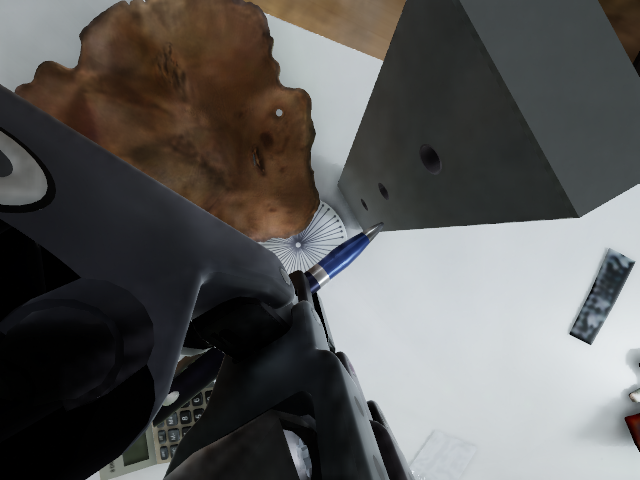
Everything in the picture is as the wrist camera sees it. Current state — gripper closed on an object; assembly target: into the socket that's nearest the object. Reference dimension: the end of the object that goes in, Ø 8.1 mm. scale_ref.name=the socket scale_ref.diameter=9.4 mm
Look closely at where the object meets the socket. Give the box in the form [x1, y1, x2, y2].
[320, 160, 430, 270]
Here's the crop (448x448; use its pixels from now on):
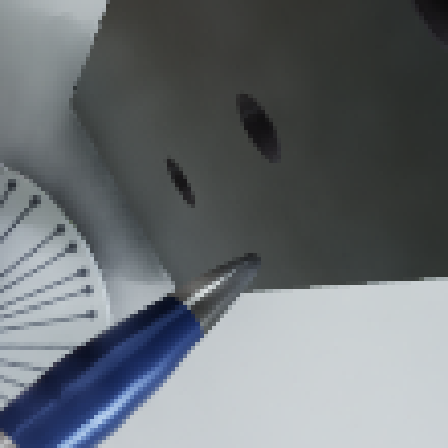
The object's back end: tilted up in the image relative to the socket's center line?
no
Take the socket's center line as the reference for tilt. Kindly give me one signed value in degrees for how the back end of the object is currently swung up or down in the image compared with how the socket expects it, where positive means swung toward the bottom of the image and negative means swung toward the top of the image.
+7°
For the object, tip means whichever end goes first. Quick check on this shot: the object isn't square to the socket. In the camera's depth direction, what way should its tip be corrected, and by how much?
Toward the camera, 21°
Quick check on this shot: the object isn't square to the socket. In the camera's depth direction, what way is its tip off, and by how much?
Away from the camera, 21°
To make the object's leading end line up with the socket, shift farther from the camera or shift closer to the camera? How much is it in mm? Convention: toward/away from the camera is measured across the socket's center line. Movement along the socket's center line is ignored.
0.7 mm closer
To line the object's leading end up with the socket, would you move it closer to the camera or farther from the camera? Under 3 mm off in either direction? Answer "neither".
neither
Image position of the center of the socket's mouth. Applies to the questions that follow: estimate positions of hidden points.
(258, 128)
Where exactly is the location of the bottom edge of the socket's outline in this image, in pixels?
(276, 158)
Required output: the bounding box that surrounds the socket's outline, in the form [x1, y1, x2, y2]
[239, 97, 278, 158]
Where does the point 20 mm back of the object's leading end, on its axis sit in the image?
(153, 341)
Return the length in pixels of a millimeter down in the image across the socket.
7.3
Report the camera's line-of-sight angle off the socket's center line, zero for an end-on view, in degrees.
72
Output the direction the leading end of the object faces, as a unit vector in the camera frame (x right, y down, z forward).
[0.75, -0.56, 0.35]
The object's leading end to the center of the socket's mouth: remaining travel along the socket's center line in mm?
9.3 mm
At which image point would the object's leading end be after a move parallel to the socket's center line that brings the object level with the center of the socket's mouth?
(313, 226)
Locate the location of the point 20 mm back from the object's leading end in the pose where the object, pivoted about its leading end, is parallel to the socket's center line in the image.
(128, 332)
